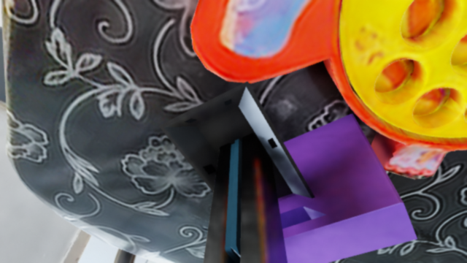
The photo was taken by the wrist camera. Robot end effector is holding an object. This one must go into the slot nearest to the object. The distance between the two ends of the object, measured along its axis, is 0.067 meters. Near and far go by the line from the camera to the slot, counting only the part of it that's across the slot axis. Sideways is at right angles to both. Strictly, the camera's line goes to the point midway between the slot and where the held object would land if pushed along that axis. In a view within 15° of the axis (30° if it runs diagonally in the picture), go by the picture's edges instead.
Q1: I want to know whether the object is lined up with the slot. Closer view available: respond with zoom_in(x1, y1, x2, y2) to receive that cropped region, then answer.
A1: zoom_in(120, 33, 350, 263)
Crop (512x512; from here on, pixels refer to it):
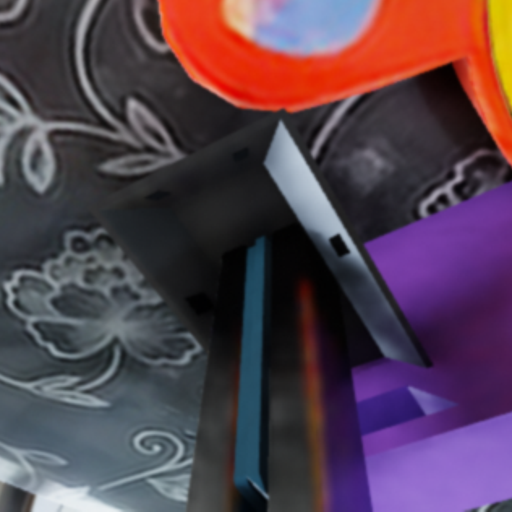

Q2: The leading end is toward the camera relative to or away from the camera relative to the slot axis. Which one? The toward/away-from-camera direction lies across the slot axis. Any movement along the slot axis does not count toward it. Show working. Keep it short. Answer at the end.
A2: Leading end at (344, 381), slot at (362, 417)
Gap along the axis ≈ 2.6 mm
Pushed straight in, it lands at (349, 388)
Its miss has a component of 31.3 px away from the camera
Scale that way ≈ 3.44 px/mm
Offset = 31.3 / 3.44 = 9.1 mm
So: Away

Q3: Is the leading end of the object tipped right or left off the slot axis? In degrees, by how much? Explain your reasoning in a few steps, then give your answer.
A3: Leading end at (344, 381)
50 mm back along its center line: (231, 218)
If it were straight, that would be at (227, 223)
The difference has a component of 6.0 px right
At about 5.28 px/mm, that's 6.0 / 5.28 = 1.1 mm
Its tail end leans asin(1.1 / 50) = 1° that way, so its leading end points left
So: Left, 1°

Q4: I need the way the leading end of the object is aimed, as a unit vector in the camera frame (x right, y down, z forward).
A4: [0.50, 0.73, 0.46]

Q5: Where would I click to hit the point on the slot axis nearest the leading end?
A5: (357, 410)

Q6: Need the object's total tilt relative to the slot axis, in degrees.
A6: 2°
